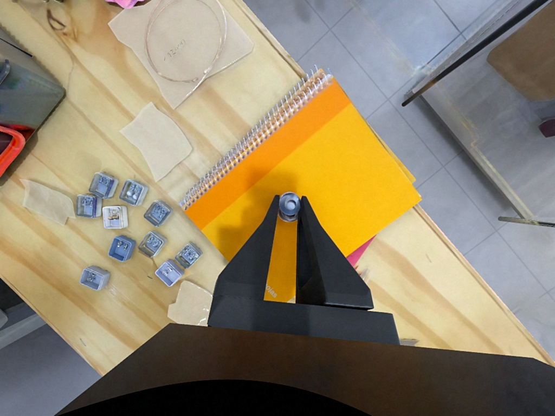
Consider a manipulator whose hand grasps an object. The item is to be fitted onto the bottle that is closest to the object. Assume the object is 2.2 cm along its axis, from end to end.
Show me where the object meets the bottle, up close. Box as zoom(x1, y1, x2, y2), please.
zoom(230, 160, 330, 260)
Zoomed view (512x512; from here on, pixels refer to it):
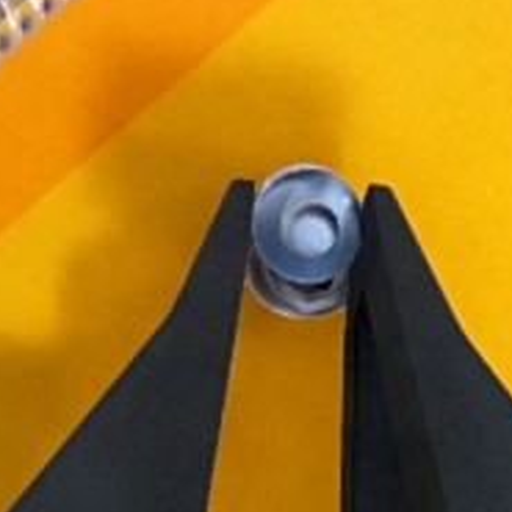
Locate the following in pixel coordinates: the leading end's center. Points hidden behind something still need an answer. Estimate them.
(304, 221)
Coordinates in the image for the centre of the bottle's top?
(311, 270)
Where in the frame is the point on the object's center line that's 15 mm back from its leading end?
(311, 227)
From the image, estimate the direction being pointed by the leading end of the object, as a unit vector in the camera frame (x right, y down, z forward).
[0.01, -0.08, 1.00]
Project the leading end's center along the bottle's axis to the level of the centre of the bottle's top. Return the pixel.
(304, 220)
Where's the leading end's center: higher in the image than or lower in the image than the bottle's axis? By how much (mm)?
8 mm higher
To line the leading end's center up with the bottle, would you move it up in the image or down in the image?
Down
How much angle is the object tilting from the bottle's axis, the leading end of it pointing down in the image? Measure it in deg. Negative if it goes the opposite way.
+1
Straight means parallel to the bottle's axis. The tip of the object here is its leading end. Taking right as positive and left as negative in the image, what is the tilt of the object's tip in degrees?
-2°
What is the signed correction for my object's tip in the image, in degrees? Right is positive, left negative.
2°
